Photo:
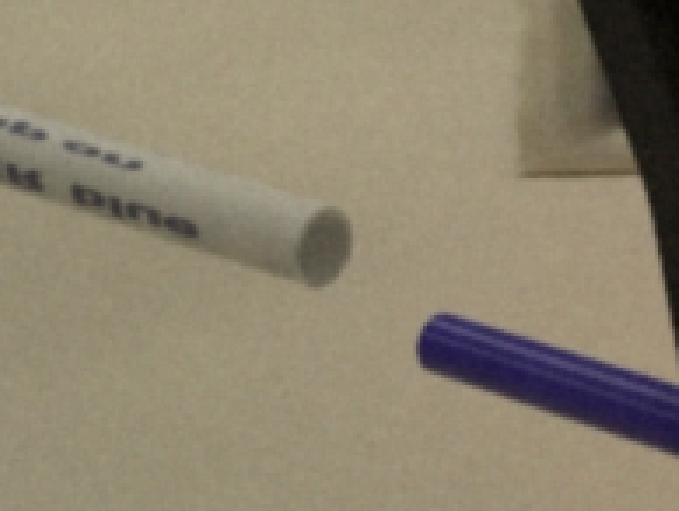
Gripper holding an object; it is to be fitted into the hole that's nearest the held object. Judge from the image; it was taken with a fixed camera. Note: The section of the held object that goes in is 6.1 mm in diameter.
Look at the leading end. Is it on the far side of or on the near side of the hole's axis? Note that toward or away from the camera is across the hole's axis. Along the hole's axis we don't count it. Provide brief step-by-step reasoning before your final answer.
Leading end at [439, 342], hole at [323, 248]
Gap along the axis ≈ 15.1 mm
Pushed straight in, it lands at [327, 306]
Its miss has a component of 21.8 px to the far side
Scale that way ≈ 6.78 px/mm
Offset = 21.8 / 6.78 = 3.2 mm
So: far side
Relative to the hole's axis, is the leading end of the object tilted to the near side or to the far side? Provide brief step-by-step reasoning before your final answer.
If it were straight, the object would be seen about 50° from end-on
It's seen about 47° from end-on
Its rear end leans 50 - 47 = 3° to the near side, so its leading end points to the far side
So: far side
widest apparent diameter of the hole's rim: 69 px
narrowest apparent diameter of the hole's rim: 46 px
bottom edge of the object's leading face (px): [429, 372]
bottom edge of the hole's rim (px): [312, 281]
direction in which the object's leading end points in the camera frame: [-0.73, -0.23, 0.64]
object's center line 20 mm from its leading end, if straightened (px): [595, 394]
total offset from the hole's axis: 6.2 mm
